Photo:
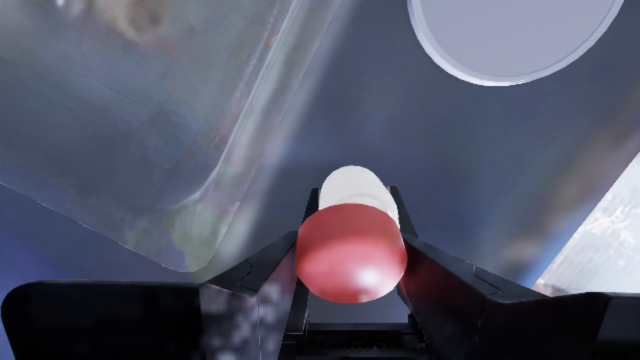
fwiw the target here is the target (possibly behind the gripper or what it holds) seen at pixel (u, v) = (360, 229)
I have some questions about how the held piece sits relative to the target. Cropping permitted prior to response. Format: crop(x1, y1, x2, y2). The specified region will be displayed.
crop(280, 160, 460, 340)
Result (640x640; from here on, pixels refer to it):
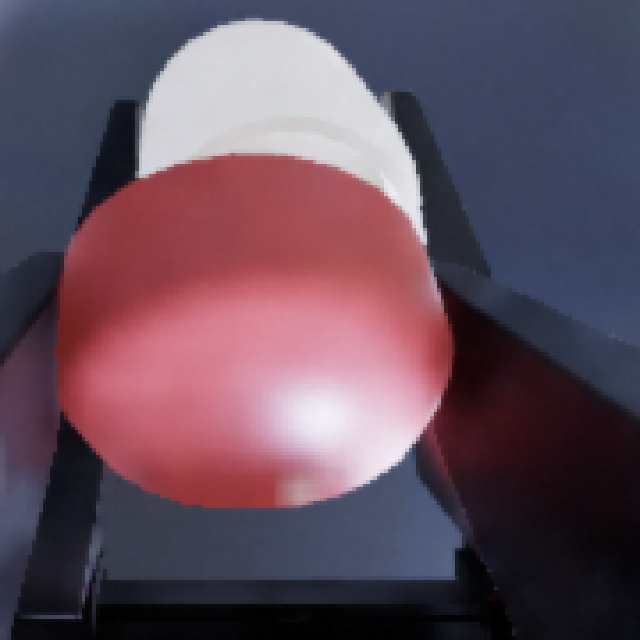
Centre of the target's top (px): (287, 248)
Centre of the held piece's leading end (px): (241, 289)
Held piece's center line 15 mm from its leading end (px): (253, 404)
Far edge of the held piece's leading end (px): (268, 395)
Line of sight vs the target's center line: 22°
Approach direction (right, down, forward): [0.05, -0.19, 0.98]
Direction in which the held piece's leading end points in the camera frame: [0.01, -0.59, 0.80]
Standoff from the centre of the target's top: 9.7 mm
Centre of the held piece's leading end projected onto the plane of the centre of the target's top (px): (237, 256)
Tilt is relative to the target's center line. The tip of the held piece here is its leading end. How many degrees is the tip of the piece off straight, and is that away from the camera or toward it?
25°, toward the camera
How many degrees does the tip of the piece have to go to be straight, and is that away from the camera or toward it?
25°, away from the camera
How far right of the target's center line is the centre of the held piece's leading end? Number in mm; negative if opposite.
-6.3
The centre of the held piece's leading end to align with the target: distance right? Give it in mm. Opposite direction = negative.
6.3
